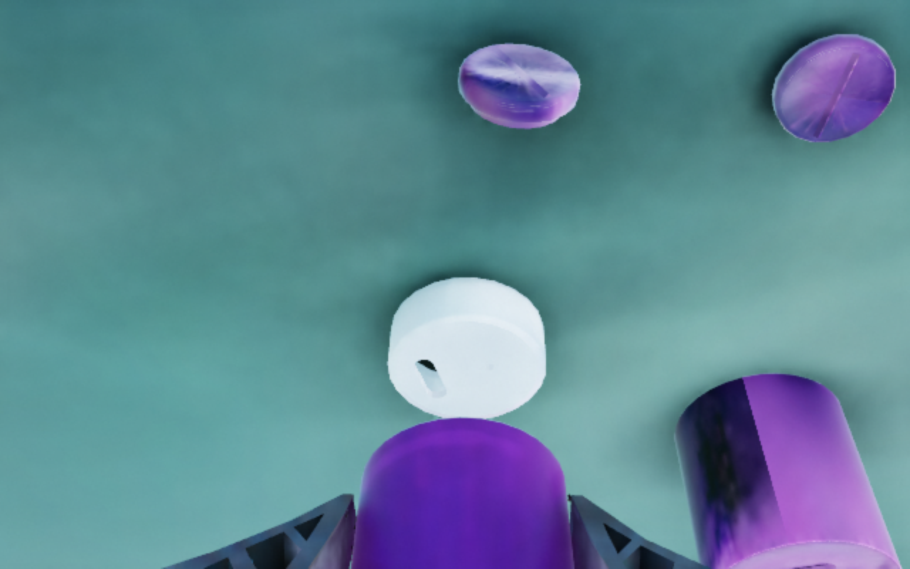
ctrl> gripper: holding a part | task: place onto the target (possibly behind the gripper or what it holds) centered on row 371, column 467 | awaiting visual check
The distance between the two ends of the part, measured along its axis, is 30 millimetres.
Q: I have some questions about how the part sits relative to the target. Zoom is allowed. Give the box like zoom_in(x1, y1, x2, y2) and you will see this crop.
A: zoom_in(280, 169, 680, 569)
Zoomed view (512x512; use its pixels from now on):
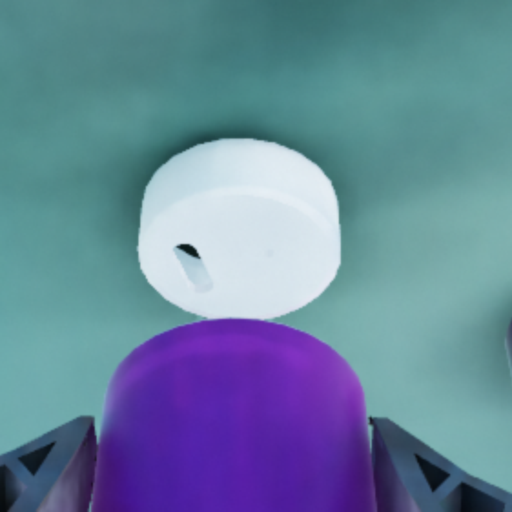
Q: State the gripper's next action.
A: Tilt the part's tail end 5 deg away from the camera, pivoting on its leading end. Shift the part 4.1 mm toward the camera. Then guide it straight on.
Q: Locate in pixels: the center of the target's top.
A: (239, 259)
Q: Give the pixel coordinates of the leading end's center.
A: (234, 408)
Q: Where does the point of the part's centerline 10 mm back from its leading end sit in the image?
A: (234, 487)
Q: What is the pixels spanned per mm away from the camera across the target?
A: 5.9
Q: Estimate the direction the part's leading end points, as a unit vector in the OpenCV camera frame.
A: [0.01, -0.61, 0.79]
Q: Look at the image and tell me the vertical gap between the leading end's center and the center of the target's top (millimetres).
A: 17.1 mm
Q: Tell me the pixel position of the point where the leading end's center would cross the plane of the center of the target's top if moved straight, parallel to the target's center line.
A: (235, 283)
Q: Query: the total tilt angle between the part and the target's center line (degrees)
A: 5 deg
